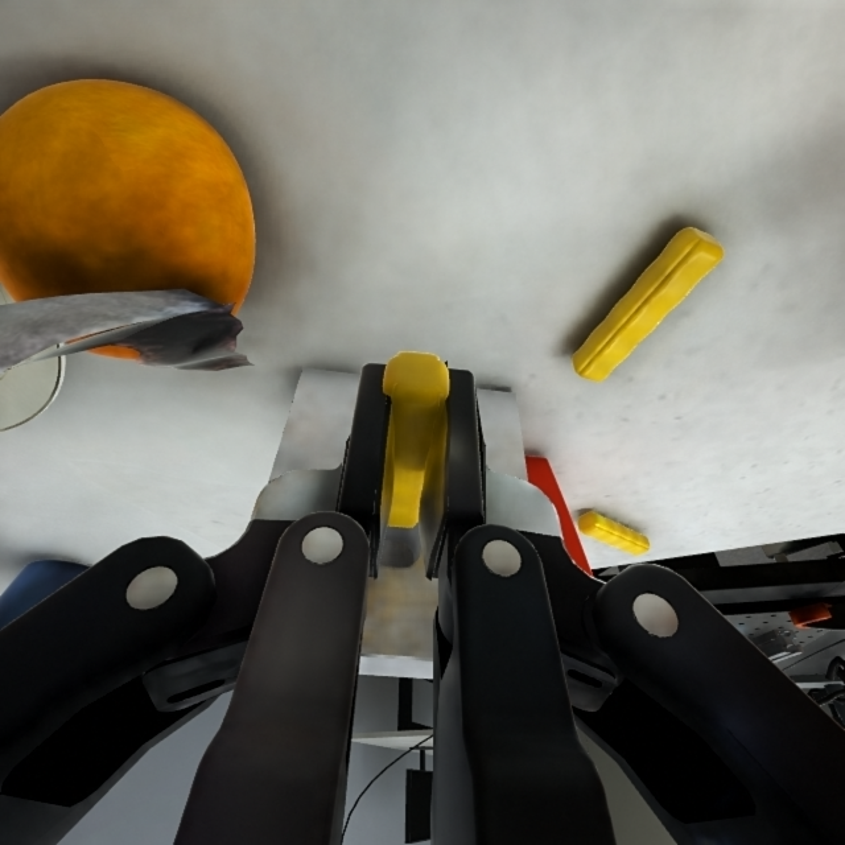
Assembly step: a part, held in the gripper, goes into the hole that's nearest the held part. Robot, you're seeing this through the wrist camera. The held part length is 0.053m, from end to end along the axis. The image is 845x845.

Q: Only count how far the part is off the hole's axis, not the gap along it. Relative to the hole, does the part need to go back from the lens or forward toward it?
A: Forward toward the lens, 5.6 mm.
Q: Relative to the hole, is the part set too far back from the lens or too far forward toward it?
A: Too far back from the lens, 5.6 mm.
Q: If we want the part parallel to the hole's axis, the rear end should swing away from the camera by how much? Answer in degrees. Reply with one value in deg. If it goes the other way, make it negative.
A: 0
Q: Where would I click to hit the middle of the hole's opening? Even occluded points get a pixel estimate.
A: [395, 540]
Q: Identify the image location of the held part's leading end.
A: [400, 508]
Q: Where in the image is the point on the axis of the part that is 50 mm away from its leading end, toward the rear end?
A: [418, 380]
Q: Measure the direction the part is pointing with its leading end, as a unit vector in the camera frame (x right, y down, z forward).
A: [-0.11, 0.64, 0.76]
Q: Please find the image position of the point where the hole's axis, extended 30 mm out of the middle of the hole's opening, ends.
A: [406, 484]
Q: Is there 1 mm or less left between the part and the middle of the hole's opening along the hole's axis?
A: No
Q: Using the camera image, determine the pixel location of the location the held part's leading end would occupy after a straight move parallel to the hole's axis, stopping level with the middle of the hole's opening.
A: [397, 522]
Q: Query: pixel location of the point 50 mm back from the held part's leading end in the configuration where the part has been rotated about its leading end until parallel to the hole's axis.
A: [425, 380]
